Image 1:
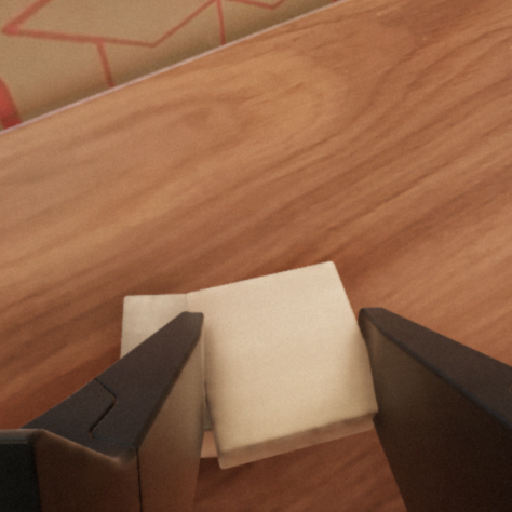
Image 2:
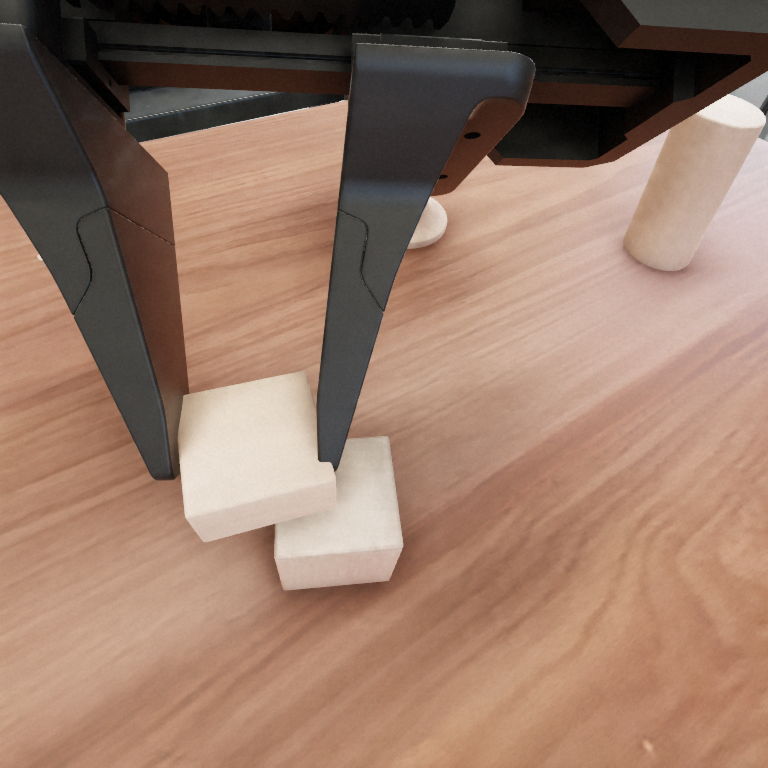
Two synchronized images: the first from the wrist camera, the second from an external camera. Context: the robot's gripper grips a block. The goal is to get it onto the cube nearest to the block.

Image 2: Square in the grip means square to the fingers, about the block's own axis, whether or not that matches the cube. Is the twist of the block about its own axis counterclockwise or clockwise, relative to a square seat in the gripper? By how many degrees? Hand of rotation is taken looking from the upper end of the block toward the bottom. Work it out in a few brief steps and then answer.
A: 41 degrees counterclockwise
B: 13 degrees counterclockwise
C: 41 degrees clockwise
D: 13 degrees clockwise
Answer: Across its bottom, its midline runs from [196, 483] to [322, 453]
Square in the fingers, that would run from [196, 471] to [323, 465]
So it's rolled about 13° counterclockwise
Answer: B
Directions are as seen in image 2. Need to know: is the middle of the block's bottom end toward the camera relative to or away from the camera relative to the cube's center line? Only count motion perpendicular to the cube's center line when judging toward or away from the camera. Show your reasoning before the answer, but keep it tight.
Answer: Image 2: bottom at [261, 467], cube at [336, 491]
Image 1: bottom at [276, 374], cube at [188, 357]
Let g be the gap along the axis, d the offset away from image 2's camera, and s the offset to the right in image 2
s ≈ -16.6 mm
In image 2 it looks 5.5 mm out along the axis: 0.4 g + 0.9 d + 0.16 s = 5.5
In image 1 it looks -7.0 mm out along the axis: 0.31 g - 0.95 d + 0.08 s = -7.0
Solving: g = 4.0 mm, d = 7.3 mm
Answer: away
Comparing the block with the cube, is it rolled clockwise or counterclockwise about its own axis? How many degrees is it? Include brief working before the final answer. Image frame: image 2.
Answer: Across its bottom, its midline runs from [196, 483] to [322, 453]
Matched to the cube, that would run from [196, 471] to [323, 464]
So it's rolled about 12° counterclockwise
Answer: counterclockwise, 12 degrees
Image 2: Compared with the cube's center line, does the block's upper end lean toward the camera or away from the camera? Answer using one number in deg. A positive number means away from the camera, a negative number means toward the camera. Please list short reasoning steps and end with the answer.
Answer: Bottom at [261, 467]
10 mm back along its center line: [255, 447]
If it were straight, that would be at [255, 447]
The difference has a component of 0.7 px toward the camera
At about 4.04 px/mm, that's 0.7 / 4.04 = 0.2 mm
Its upper end leans asin(0.2 / 10) = 1° that way, so its bottom points away from the camera
Answer: -1
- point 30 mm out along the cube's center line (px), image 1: [176, 299]
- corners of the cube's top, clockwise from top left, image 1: [123, 294], [254, 289], [263, 429], [113, 435]
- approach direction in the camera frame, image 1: [0.01, 0.54, 0.84]
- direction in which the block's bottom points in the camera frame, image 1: [0.01, 0.56, 0.83]
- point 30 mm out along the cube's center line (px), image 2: [337, 424]
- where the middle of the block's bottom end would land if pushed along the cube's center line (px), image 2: [262, 475]
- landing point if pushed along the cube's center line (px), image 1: [274, 380]
